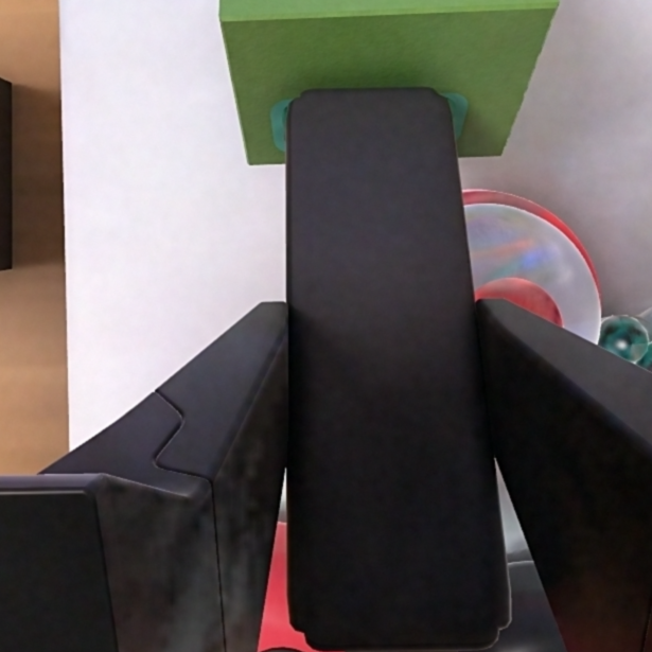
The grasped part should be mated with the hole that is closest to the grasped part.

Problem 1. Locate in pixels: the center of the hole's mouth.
(367, 124)

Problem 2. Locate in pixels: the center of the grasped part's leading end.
(366, 100)

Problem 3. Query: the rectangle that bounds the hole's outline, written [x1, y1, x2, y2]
[280, 96, 459, 150]

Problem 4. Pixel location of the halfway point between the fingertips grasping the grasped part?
(366, 333)

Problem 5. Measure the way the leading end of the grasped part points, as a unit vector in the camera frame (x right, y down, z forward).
[-0.01, -0.90, 0.44]

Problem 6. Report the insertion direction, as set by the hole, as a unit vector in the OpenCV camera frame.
[-0.02, -0.89, 0.46]

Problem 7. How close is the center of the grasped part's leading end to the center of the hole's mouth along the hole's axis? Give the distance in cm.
0.2 cm

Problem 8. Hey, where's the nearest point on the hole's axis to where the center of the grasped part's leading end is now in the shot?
(368, 132)

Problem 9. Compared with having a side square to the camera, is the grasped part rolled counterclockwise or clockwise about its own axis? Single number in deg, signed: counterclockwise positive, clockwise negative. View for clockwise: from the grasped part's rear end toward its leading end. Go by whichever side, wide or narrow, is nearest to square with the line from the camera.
-5

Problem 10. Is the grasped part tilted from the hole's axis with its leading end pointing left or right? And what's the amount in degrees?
Right, 1°

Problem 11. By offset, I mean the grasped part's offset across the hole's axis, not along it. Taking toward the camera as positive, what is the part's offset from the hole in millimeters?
10 mm

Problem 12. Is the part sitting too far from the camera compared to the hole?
No

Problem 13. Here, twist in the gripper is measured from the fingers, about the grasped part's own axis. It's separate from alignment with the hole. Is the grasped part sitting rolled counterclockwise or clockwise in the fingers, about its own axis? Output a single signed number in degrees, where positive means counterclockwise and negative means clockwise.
0

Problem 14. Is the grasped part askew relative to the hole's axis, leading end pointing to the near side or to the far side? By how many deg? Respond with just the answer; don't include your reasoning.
Near side, 1°

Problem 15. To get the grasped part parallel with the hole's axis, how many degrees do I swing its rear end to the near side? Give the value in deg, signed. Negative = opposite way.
+1

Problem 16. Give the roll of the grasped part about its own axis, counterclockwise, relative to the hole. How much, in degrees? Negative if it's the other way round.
-1

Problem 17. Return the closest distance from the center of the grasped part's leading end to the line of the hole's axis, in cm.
1.0 cm
